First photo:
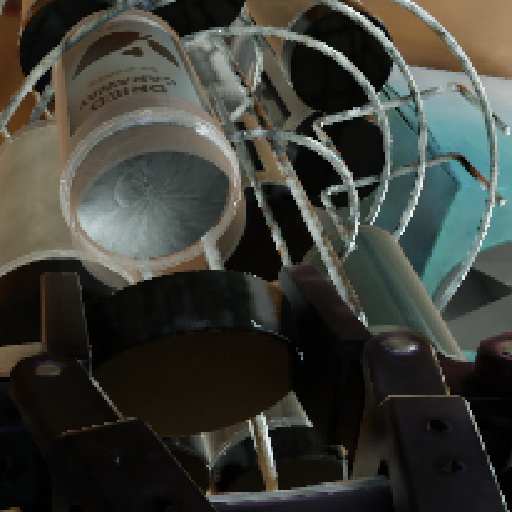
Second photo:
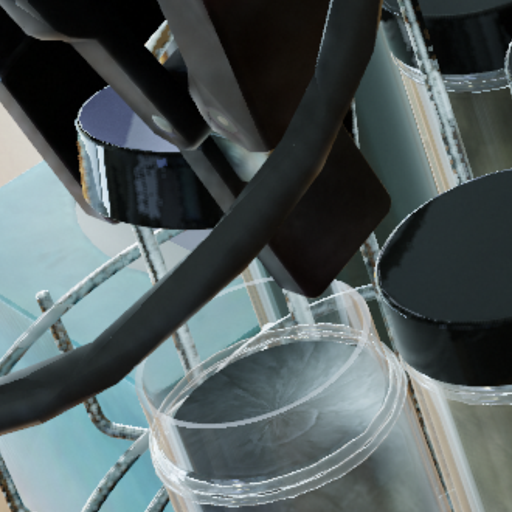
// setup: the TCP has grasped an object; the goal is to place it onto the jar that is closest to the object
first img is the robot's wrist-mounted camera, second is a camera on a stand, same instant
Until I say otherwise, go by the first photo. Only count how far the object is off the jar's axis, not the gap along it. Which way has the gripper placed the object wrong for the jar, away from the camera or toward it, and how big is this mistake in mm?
Away from the camera, 7 mm.

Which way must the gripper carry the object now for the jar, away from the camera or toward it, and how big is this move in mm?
Toward the camera, 7 mm.

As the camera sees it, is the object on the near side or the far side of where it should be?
the far side

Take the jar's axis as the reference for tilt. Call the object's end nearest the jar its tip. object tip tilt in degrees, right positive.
3

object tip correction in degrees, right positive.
-3

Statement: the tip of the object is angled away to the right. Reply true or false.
true

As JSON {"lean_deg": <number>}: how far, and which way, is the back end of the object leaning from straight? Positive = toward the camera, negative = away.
{"lean_deg": -16}

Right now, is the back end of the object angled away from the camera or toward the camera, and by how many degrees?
Away from the camera, 16 degrees

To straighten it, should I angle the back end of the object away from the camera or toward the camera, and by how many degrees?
Toward the camera, 16 degrees
